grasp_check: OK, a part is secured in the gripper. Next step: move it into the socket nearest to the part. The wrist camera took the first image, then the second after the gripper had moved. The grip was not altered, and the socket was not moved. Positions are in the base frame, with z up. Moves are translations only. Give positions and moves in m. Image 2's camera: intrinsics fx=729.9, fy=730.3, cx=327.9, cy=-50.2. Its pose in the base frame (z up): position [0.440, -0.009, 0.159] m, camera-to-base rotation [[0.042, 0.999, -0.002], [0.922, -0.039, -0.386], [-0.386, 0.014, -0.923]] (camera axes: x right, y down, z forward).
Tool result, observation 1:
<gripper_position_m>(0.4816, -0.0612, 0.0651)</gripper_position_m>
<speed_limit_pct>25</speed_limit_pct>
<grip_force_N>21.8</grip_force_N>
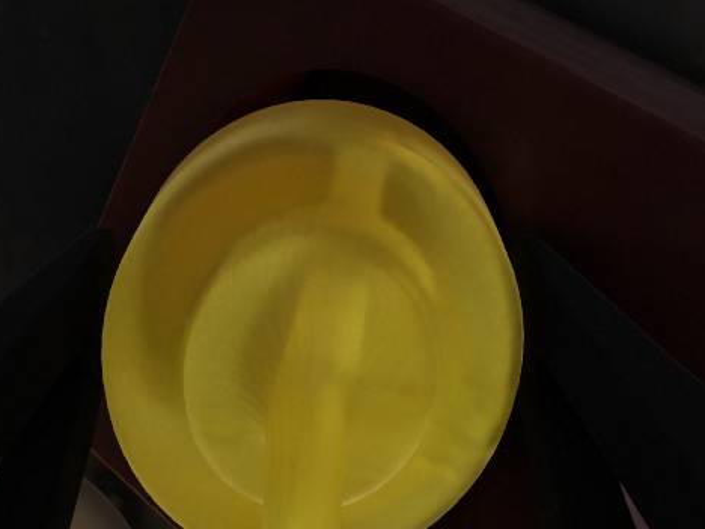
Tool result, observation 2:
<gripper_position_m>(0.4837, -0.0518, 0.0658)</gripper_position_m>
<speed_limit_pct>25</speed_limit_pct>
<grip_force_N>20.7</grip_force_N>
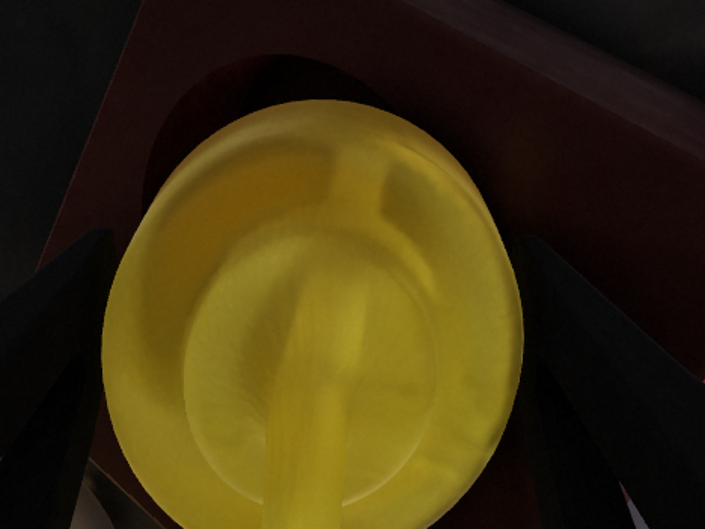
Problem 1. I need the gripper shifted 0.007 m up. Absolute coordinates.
(0.4837, -0.0518, 0.0728)

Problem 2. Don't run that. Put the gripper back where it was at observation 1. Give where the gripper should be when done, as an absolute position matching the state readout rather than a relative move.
(0.4816, -0.0612, 0.0651)

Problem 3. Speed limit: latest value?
25%
